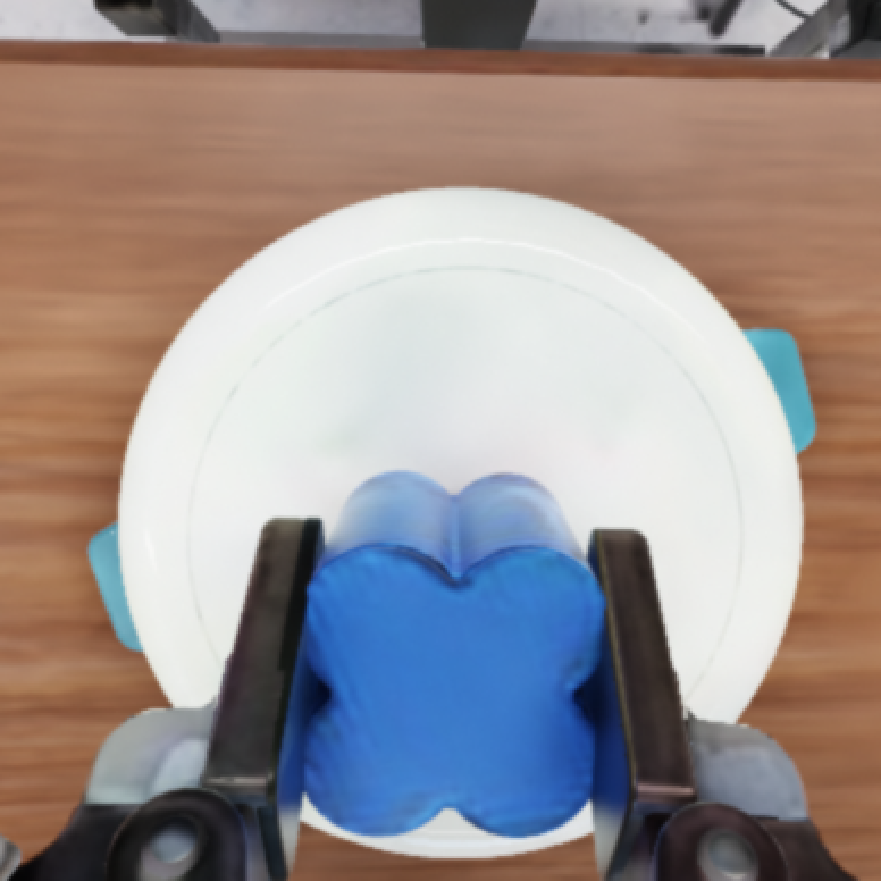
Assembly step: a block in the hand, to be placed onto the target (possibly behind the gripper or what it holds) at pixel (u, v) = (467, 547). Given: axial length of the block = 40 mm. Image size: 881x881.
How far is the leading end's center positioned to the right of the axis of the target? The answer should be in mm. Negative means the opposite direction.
-3.3
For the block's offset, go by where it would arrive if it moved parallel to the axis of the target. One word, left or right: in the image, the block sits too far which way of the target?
left
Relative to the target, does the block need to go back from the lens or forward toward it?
Forward toward the lens, 4.4 mm.
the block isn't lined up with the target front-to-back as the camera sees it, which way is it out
back, away from the camera
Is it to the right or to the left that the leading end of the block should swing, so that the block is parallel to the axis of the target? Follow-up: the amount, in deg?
1.1 degrees left
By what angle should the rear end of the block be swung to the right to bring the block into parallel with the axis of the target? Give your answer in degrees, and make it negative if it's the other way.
1.1
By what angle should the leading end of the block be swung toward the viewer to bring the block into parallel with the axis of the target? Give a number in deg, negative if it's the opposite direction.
-1.4
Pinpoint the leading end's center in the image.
(450, 581)
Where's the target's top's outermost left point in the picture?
(133, 585)
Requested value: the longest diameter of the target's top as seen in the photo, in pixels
658
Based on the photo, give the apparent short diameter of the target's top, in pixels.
637
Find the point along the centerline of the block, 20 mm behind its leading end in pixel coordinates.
(451, 629)
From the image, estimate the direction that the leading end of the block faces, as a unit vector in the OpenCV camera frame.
[-0.04, -0.13, 0.99]
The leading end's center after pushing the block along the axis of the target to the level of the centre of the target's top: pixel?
(450, 575)
